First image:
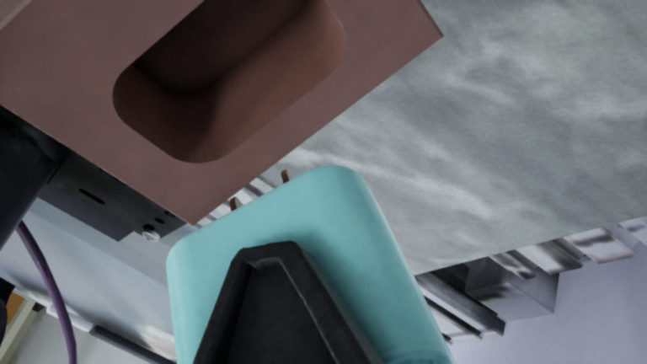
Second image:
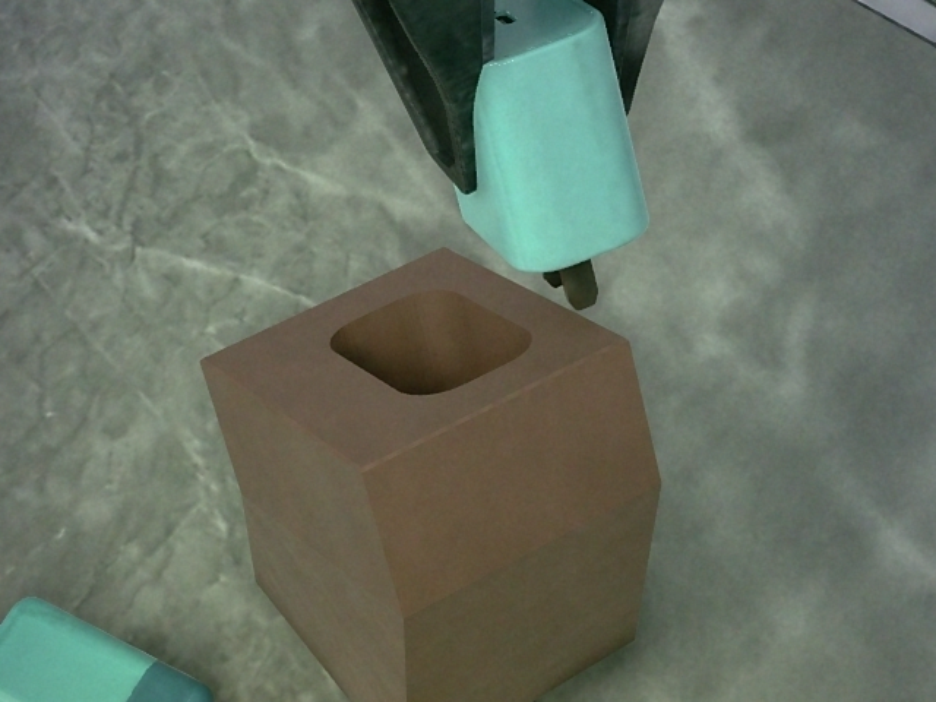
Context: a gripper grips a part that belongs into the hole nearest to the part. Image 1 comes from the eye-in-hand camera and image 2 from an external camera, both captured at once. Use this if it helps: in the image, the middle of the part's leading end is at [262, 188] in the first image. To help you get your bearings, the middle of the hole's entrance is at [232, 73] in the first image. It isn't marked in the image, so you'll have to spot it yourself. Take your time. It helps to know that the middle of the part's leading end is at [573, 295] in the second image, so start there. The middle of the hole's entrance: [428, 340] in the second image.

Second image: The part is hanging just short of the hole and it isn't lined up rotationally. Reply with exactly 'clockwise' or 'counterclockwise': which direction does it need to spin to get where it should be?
counterclockwise
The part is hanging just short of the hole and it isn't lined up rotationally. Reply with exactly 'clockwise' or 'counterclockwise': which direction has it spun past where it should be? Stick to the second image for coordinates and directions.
clockwise
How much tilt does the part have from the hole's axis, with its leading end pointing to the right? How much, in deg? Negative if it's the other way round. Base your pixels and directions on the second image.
0
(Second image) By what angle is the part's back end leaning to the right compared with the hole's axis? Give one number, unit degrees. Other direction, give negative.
0
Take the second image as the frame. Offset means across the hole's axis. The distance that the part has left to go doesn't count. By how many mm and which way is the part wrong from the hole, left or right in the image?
29.0 mm right
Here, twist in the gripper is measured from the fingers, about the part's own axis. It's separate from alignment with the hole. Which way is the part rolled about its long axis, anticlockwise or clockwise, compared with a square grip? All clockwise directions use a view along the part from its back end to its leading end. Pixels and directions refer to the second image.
clockwise
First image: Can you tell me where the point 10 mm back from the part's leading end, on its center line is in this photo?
[271, 220]
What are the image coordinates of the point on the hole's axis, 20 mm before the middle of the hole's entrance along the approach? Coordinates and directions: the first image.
[252, 137]
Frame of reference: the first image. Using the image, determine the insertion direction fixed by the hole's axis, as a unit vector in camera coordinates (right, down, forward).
[-0.27, -0.66, 0.70]
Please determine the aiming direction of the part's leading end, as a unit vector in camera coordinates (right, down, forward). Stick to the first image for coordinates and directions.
[-0.27, -0.65, 0.71]
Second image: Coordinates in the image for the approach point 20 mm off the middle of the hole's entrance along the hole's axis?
[404, 248]
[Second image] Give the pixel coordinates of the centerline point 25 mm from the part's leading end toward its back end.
[544, 179]
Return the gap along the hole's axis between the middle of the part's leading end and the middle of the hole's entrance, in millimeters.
2.5
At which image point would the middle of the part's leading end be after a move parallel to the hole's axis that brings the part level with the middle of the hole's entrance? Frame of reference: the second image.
[576, 307]
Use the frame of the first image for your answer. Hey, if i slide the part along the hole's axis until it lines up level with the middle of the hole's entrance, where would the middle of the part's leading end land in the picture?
[259, 181]
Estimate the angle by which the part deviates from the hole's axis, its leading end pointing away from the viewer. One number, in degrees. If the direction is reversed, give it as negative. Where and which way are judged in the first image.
0
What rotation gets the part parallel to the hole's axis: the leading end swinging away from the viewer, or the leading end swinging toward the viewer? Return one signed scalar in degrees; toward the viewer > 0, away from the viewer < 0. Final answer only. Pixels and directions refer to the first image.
0
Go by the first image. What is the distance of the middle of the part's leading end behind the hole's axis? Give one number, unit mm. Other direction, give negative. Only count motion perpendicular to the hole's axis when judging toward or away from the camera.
29.1
